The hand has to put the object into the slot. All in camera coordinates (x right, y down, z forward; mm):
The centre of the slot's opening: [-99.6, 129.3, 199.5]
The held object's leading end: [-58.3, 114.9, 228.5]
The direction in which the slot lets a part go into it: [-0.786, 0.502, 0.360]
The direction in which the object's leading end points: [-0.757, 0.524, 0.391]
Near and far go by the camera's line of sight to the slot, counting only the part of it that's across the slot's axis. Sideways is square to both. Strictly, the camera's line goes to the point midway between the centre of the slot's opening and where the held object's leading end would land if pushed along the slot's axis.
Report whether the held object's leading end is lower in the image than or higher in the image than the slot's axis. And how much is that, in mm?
6.2 mm higher

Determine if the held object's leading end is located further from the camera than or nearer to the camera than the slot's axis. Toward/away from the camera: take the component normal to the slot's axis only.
further

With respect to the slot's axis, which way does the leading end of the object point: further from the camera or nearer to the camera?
further

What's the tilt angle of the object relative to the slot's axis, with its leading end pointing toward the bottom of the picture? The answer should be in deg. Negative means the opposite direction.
+1.1
